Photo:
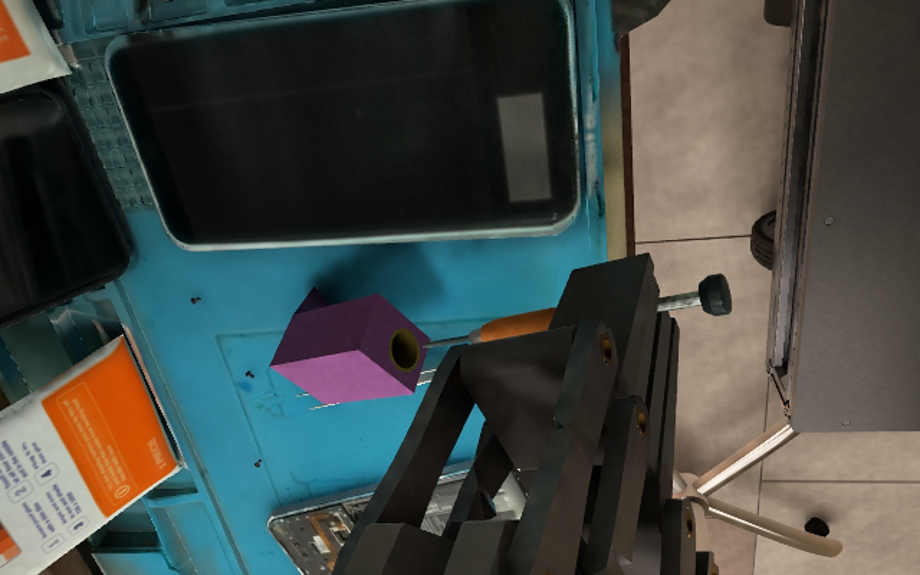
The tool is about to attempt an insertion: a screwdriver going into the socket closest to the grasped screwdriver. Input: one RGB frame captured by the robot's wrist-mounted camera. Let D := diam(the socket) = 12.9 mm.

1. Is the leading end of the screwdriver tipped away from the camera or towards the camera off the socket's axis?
Towards

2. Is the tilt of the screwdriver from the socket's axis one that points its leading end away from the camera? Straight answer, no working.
No

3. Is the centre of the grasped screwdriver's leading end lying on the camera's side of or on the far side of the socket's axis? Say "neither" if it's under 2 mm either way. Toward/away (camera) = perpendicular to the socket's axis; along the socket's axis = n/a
neither

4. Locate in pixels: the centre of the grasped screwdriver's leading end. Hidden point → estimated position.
(422, 346)

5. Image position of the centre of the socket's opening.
(404, 350)

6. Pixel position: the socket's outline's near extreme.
(391, 352)

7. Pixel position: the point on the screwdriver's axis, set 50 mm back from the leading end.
(555, 322)

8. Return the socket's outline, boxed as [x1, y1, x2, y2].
[391, 332, 417, 368]

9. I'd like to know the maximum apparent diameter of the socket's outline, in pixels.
37 px

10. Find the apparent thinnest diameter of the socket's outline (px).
25 px

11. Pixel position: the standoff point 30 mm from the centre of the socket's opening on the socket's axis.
(473, 338)

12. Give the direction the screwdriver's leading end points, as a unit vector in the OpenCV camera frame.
[-0.83, 0.19, 0.53]

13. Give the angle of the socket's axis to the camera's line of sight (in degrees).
48 degrees

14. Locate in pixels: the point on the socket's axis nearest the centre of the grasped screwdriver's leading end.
(422, 347)

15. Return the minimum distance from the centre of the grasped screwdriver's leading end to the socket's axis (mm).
0 mm
